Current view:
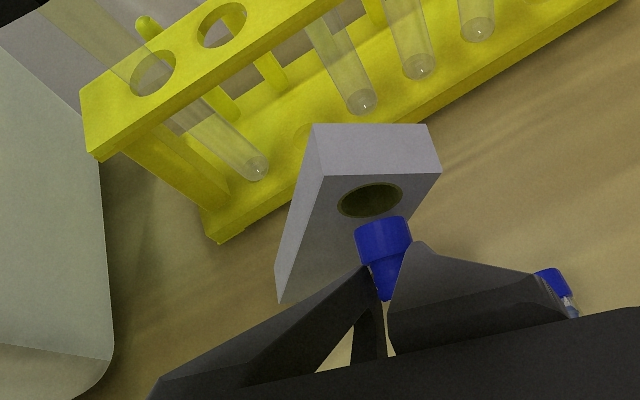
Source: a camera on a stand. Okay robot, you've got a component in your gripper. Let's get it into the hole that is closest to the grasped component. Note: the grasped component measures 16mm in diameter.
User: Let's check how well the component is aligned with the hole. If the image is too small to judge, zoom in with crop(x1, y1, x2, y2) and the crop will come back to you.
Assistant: crop(280, 150, 450, 320)
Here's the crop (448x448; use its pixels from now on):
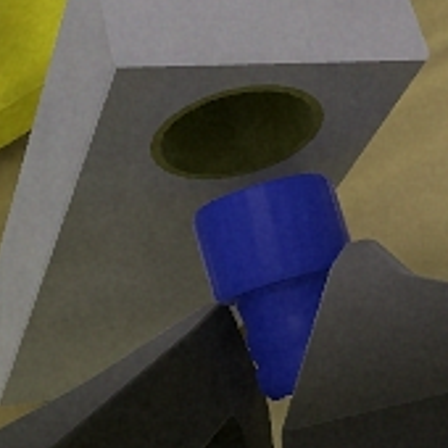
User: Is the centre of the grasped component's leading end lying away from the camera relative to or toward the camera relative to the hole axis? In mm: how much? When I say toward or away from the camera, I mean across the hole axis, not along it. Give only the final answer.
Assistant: away, 5.7 mm
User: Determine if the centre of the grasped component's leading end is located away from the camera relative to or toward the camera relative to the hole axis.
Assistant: away
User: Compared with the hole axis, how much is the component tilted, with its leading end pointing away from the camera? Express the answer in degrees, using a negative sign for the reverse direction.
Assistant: -16.3
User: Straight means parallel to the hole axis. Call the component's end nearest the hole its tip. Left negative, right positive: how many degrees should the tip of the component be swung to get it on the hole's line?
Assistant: 2.5°
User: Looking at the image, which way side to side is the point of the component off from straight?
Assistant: Left
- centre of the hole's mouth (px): [237, 134]
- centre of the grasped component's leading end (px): [260, 196]
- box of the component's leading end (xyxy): [189, 171, 331, 220]
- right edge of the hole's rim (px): [314, 115]
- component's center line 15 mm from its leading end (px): [301, 329]
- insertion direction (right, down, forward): [-0.17, -0.84, 0.51]
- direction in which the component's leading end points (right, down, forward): [-0.26, -0.93, 0.25]
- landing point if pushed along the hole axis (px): [249, 157]
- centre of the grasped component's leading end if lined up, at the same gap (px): [247, 175]
